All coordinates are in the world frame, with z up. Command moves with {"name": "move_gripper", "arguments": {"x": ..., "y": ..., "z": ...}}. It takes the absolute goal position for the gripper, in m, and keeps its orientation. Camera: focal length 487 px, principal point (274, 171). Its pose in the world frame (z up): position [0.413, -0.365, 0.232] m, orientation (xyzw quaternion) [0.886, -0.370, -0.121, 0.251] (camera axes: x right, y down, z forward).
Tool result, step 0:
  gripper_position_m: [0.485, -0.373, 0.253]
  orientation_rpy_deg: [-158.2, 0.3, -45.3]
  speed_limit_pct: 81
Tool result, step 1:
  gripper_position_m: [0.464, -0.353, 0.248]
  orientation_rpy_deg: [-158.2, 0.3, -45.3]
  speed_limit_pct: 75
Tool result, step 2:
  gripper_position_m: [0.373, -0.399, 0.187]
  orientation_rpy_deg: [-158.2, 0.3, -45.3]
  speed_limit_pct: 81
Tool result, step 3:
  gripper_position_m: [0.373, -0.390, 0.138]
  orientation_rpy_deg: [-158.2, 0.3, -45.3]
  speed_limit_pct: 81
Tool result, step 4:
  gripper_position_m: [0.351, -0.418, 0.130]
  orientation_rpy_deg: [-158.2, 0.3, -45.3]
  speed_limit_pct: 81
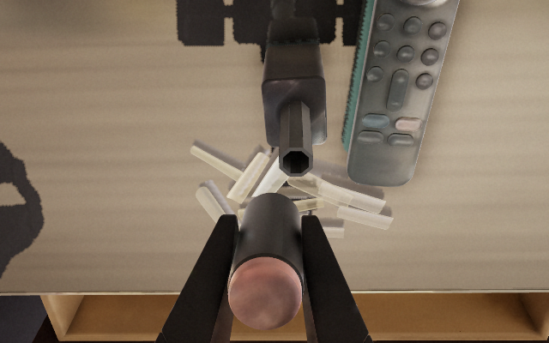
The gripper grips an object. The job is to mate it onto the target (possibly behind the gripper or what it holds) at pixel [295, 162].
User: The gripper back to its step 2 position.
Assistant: {"name": "move_gripper", "arguments": {"x": 0.373, "y": -0.399, "z": 0.187}}
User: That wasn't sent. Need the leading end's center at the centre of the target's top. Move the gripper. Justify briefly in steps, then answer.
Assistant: Now at [0.351, -0.418, 0.130]
Move by [0.005, -0.005, -0.033]
x: 0.351 + 0.005 = 0.356
y: -0.418 - 0.005 = -0.423
z: 0.130 - 0.033 = 0.097
=> {"name": "move_gripper", "arguments": {"x": 0.356, "y": -0.423, "z": 0.097}}
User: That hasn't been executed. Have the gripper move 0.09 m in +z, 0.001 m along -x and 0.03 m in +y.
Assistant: {"name": "move_gripper", "arguments": {"x": 0.350, "y": -0.388, "z": 0.220}}
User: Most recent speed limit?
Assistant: 81%
